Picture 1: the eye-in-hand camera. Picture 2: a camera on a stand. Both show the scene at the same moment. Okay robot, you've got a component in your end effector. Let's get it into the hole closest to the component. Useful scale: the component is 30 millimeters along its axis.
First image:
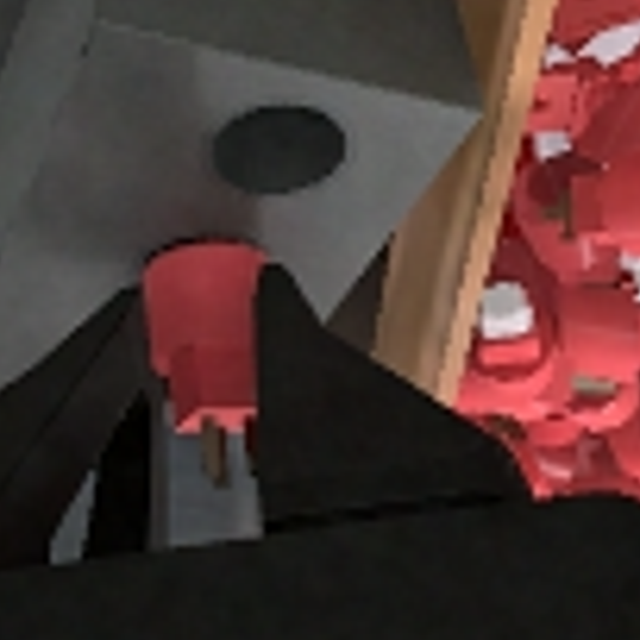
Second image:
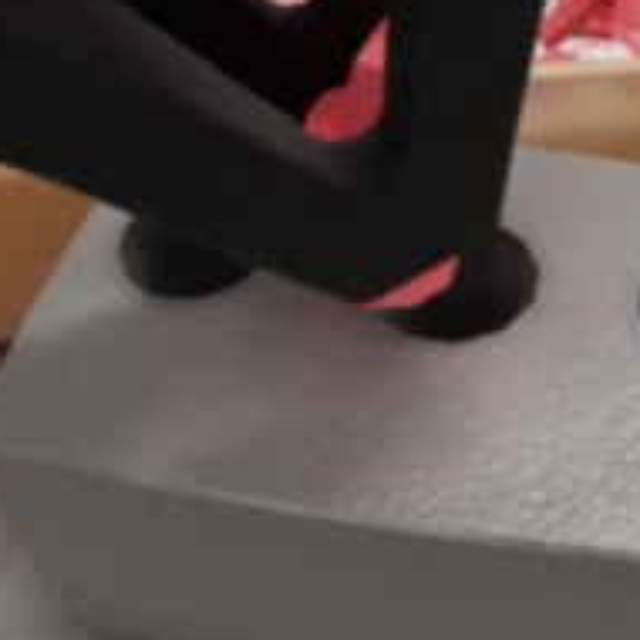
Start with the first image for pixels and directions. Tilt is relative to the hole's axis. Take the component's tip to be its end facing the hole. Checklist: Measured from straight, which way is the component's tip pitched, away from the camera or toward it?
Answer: The tip is pitched 15° toward the camera.

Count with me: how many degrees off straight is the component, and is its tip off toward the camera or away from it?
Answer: 15 degrees, toward the camera.

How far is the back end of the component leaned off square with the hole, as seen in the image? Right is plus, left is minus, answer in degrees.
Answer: 2°

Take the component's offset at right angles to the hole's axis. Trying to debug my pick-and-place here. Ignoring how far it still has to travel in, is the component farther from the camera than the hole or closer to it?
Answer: Closer
